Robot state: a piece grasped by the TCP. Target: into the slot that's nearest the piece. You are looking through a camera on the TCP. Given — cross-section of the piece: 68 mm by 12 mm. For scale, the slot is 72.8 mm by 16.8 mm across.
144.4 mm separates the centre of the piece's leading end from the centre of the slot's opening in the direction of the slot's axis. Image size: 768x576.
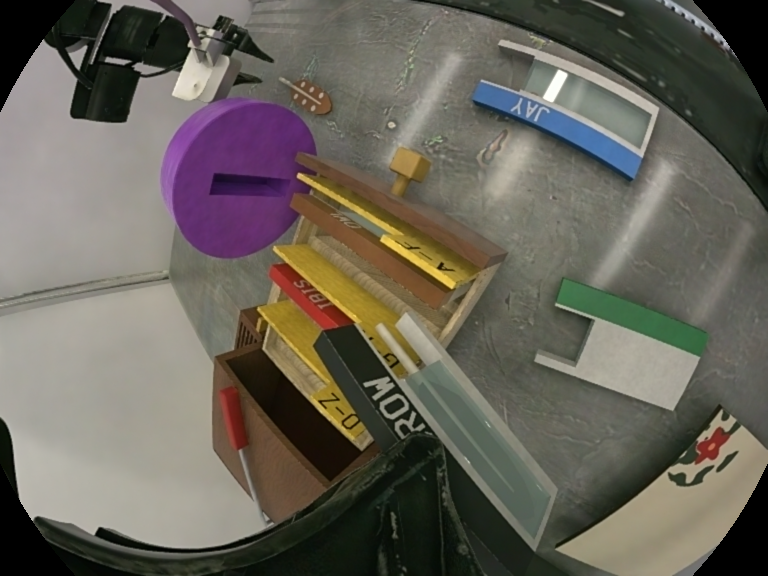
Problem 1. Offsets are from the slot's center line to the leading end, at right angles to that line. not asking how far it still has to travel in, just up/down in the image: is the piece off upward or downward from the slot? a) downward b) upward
a
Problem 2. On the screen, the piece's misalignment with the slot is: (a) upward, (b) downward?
(b) downward
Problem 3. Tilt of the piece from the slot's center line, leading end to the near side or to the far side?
Far side
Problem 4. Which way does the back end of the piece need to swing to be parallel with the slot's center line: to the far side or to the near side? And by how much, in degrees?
3° to the far side
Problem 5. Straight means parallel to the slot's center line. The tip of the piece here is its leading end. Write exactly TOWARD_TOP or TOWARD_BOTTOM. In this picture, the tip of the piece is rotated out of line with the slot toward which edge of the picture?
TOWARD_TOP
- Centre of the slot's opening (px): [252, 186]
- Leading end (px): [369, 326]
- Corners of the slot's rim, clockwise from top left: [213, 172], [290, 179], [285, 197], [209, 195]
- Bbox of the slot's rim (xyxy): [209, 172, 290, 197]
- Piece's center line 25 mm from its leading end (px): [397, 364]
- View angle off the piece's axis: 69°
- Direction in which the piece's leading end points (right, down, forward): [-0.57, -0.70, 0.42]
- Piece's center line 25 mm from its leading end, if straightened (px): [406, 356]
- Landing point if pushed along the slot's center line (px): [236, 211]
